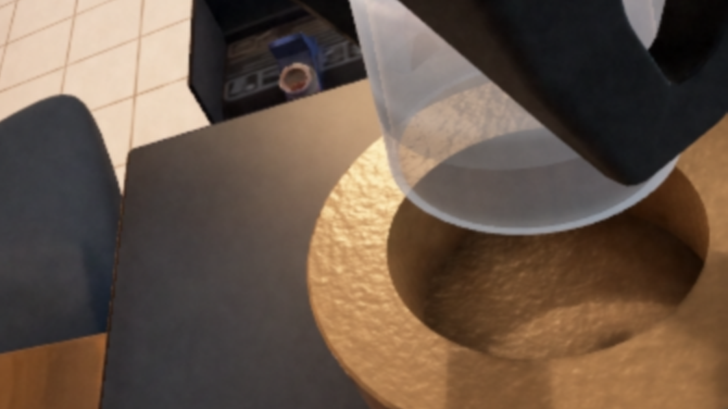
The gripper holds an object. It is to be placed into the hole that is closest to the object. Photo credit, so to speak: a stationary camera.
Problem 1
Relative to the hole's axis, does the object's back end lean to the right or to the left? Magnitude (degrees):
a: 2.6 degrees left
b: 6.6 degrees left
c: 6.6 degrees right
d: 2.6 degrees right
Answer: c
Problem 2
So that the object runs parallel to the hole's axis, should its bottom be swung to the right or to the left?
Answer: Right
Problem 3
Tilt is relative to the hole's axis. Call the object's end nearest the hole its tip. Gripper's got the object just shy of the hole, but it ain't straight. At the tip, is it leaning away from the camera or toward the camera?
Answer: Toward
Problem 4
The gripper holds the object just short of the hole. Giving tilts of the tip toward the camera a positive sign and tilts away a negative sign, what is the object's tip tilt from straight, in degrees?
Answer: +3.8°
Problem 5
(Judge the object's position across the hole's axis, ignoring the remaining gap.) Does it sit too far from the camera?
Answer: Yes.
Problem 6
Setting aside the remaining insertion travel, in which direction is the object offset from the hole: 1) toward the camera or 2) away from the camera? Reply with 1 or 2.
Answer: 2
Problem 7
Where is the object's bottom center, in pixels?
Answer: [524, 140]
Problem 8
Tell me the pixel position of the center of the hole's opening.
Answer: [531, 234]
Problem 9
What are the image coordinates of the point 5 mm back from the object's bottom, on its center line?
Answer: [519, 113]
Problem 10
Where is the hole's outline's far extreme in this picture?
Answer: [497, 136]
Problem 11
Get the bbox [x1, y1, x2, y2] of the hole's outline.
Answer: [386, 127, 709, 359]
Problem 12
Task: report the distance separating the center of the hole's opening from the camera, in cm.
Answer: 14.4 cm
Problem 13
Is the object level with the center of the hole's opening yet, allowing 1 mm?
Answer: No
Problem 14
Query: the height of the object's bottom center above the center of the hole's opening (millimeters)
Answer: 10.0 mm
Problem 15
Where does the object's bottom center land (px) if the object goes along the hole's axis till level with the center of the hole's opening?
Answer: [539, 183]
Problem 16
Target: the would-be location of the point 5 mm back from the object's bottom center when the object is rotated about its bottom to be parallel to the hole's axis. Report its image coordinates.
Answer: [515, 116]
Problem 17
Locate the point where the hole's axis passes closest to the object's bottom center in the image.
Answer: [515, 191]
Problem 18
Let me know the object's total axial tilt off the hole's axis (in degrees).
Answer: 7.6 degrees
